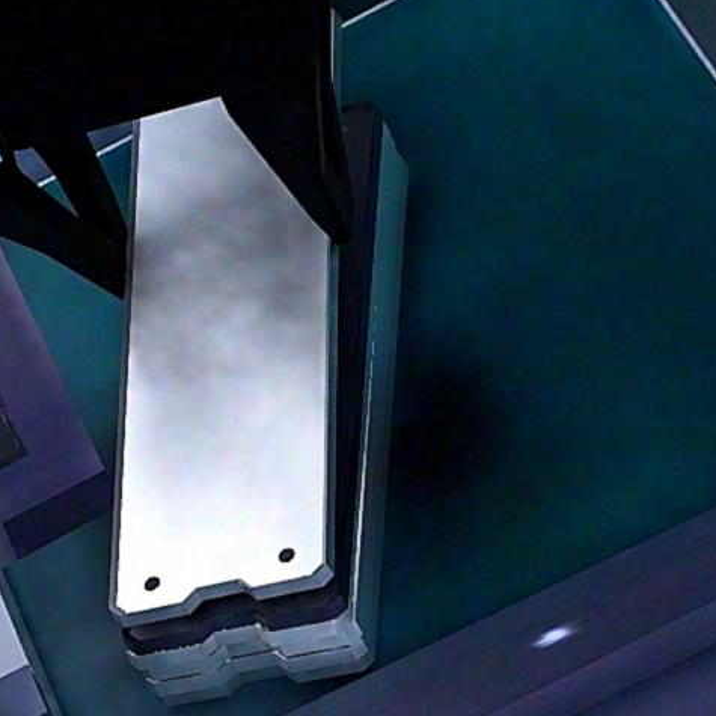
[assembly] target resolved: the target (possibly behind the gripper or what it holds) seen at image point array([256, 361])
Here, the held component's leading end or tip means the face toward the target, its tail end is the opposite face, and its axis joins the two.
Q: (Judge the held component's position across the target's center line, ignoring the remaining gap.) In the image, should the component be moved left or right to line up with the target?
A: Left
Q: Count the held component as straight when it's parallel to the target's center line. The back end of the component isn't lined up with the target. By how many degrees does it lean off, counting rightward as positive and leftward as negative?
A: -5°
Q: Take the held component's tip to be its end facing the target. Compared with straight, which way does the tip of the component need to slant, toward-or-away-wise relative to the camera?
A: Toward the camera
